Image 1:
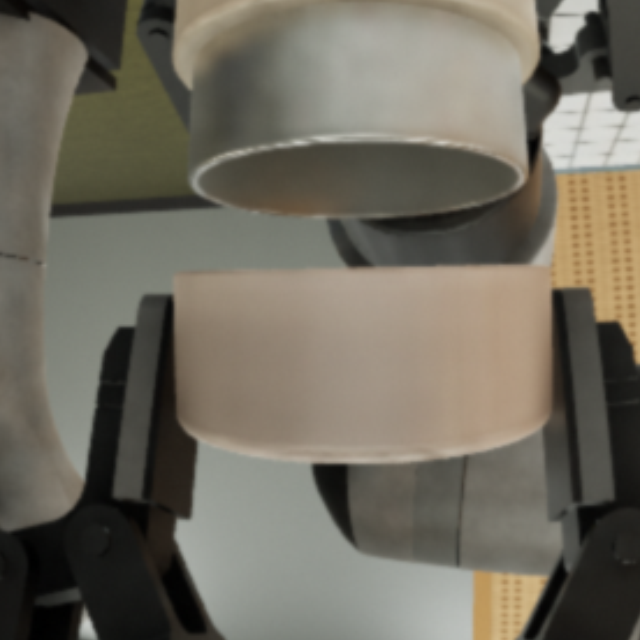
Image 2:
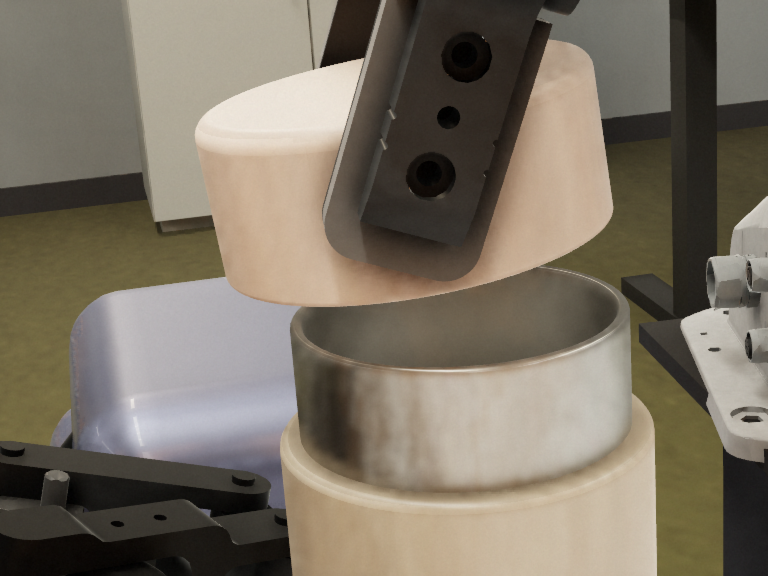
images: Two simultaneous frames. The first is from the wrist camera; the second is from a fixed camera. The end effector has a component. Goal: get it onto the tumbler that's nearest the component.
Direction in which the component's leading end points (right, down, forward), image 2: [0.18, 0.94, 0.30]
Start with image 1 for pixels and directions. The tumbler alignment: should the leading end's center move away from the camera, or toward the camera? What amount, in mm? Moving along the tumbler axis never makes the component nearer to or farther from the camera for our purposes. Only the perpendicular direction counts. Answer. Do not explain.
Toward, 6 mm
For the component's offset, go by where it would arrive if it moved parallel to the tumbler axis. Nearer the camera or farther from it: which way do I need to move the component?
Nearer the camera.
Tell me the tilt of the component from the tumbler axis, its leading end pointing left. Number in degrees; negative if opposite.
0
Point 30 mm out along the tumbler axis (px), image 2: (447, 132)
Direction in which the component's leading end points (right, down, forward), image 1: [-0.02, -1.00, 0.09]
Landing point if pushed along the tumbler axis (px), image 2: (423, 312)
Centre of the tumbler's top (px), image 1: (358, 188)
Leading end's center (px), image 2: (418, 238)
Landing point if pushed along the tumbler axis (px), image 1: (360, 196)
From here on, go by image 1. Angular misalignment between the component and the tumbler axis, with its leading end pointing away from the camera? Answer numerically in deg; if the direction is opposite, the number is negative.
-6
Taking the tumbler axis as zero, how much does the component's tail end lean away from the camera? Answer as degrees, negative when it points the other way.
6
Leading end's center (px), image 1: (362, 269)
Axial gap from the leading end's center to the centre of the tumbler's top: 13 mm
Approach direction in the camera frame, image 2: [0.07, 0.95, 0.30]
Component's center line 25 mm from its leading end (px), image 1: (364, 414)
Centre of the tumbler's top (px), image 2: (458, 309)
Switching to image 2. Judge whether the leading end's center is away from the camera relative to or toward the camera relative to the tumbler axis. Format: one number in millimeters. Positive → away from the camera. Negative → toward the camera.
-1
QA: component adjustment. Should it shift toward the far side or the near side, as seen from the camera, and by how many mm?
Far side, 1 mm
